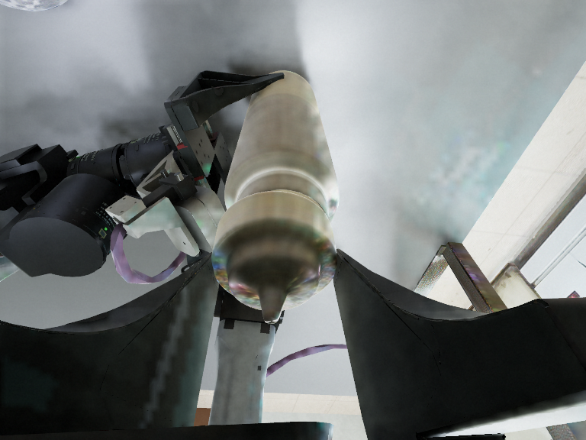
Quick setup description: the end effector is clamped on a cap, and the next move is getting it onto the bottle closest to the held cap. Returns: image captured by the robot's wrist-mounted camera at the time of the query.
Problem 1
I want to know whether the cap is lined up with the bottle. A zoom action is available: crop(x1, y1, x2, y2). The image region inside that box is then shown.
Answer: crop(150, 90, 400, 340)
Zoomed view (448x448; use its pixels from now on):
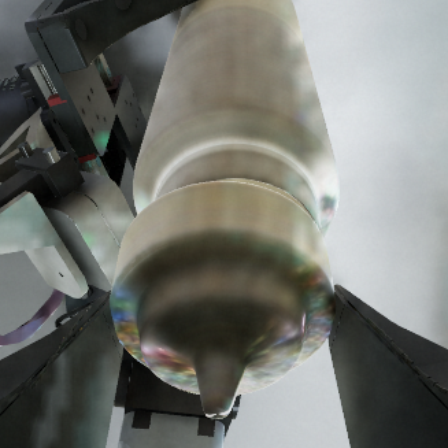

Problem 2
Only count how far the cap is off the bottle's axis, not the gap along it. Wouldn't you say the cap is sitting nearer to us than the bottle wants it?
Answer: Yes

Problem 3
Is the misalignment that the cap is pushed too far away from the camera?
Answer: No

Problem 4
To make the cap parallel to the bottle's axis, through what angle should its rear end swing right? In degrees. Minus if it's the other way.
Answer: -1

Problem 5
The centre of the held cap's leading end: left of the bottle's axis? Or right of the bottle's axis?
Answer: left

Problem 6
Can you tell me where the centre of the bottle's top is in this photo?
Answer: (236, 248)

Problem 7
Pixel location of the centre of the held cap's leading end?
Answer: (224, 266)

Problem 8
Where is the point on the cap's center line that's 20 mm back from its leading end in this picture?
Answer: (223, 318)

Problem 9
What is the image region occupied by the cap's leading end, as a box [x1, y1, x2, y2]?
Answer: [119, 179, 327, 333]

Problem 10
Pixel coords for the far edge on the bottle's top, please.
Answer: (234, 309)

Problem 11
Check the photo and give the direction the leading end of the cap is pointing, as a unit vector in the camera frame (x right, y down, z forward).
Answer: [-0.04, -0.63, 0.78]

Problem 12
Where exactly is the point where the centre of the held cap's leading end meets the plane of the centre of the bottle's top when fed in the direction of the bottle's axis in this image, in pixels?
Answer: (225, 242)

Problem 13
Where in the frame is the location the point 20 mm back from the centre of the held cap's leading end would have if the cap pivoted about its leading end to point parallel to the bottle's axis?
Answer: (222, 318)

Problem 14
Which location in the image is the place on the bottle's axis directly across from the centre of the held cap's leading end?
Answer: (235, 272)

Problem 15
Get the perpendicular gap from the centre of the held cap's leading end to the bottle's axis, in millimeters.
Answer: 4
